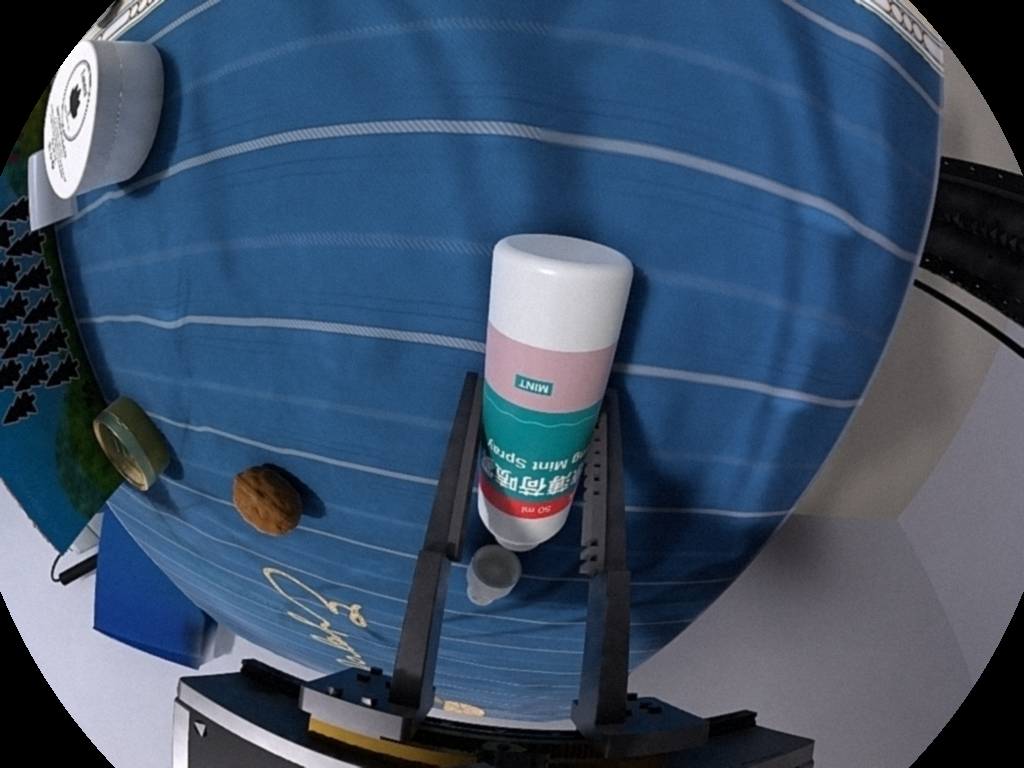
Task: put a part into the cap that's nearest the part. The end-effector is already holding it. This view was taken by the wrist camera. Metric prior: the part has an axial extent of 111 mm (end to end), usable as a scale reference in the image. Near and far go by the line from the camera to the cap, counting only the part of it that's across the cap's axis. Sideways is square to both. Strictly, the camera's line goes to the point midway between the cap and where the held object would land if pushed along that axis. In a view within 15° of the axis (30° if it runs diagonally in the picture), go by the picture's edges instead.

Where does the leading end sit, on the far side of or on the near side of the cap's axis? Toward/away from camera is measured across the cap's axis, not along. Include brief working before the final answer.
Leading end at [518, 530], cap at [497, 566]
Gap along the axis ≈ 35.2 mm
Pushed straight in, it lands at [496, 568]
Its miss has a component of 2.8 px to the near side
Scale that way ≈ 1.73 px/mm
Offset = 2.8 / 1.73 = 1.6 mm
=> Near side

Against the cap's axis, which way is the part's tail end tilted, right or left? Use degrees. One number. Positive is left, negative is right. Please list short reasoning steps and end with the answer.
Leading end at [518, 530]
50 mm back along its center line: [534, 441]
If it were straight, that would be at [565, 445]
The difference has a component of 28.8 px left
At about 3.11 px/mm, that's 28.8 / 3.11 = 9.3 mm
Its tail end leans asin(9.3 / 50) = 11° that way, so its leading end points right
=> 11
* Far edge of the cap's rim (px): [506, 550]
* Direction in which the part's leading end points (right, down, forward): [-0.09, 0.83, 0.55]
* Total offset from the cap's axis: 1.6 mm
